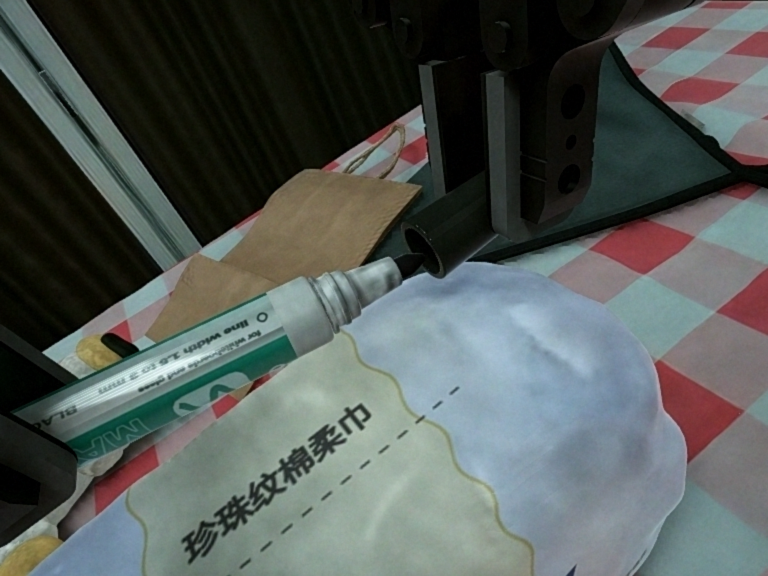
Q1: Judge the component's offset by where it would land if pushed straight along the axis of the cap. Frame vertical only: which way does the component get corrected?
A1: Toward the top

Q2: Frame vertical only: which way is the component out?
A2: Toward the bottom

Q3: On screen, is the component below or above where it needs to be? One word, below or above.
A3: below

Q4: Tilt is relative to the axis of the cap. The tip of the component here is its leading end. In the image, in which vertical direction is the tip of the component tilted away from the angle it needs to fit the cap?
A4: Down

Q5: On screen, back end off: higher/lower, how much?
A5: Higher, 9.7°

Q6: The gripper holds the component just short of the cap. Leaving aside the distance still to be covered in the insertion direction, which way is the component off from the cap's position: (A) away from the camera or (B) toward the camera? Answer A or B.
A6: B

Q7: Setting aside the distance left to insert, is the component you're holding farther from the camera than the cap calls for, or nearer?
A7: Nearer

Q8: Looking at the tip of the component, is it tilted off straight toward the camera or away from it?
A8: Toward
